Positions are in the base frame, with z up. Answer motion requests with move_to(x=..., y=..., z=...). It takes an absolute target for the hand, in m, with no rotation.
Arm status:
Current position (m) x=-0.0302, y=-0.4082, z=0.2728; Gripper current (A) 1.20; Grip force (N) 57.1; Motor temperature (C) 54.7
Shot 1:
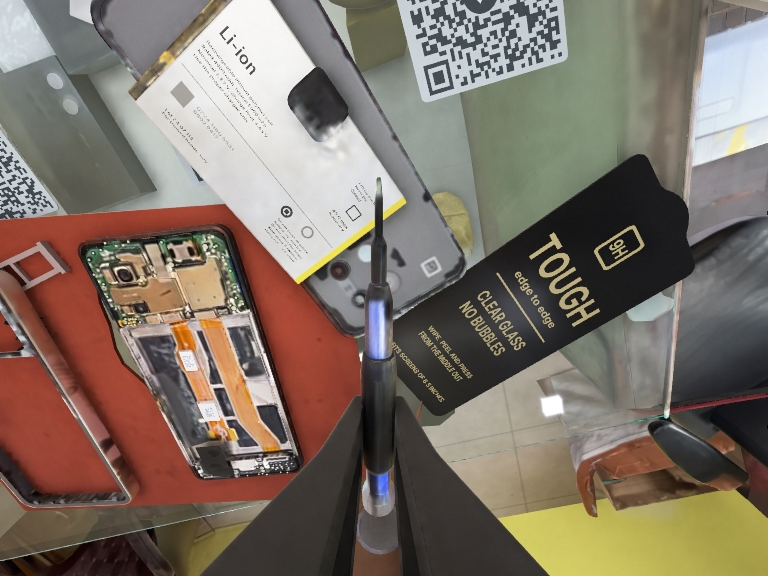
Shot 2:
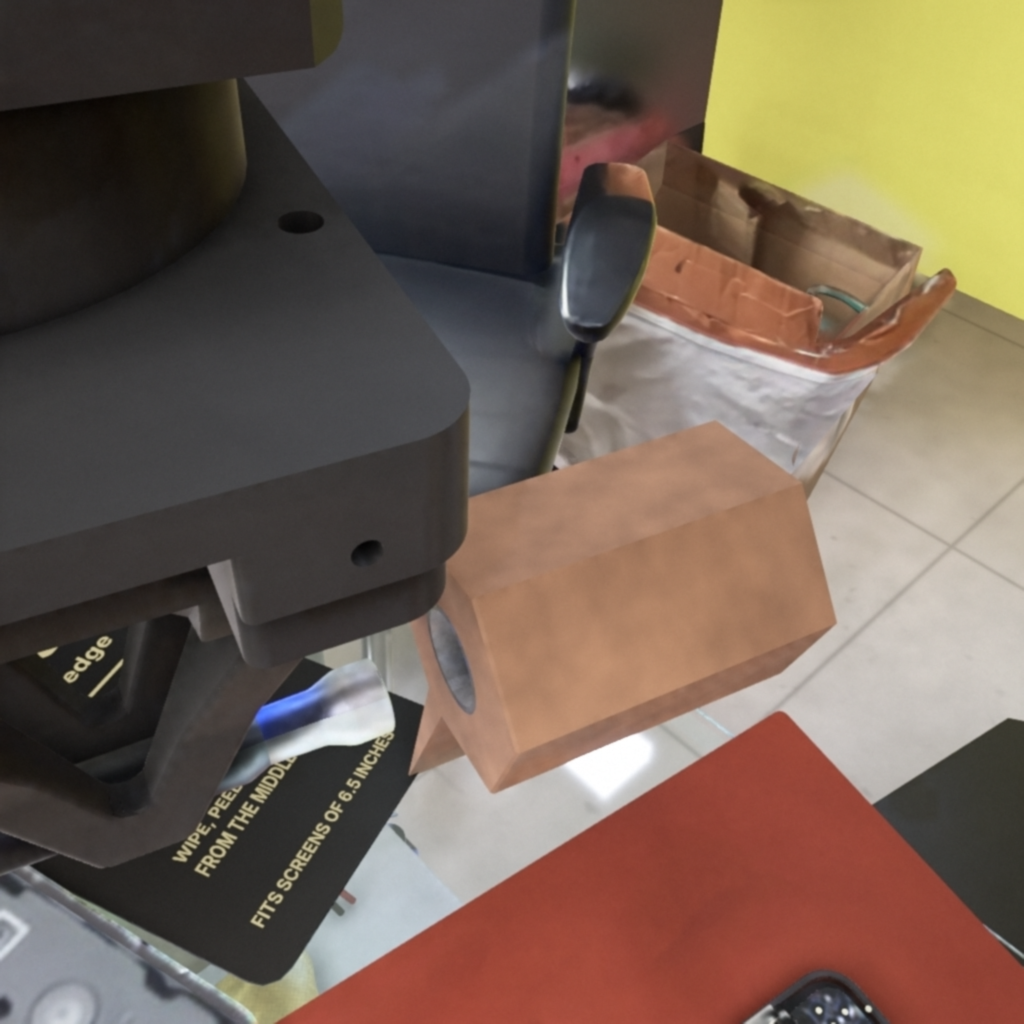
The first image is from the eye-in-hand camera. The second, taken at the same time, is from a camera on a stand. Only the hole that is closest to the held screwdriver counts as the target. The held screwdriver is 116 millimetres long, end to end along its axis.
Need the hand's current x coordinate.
-0.0302

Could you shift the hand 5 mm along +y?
move_to(x=-0.0302, y=-0.4032, z=0.2728)
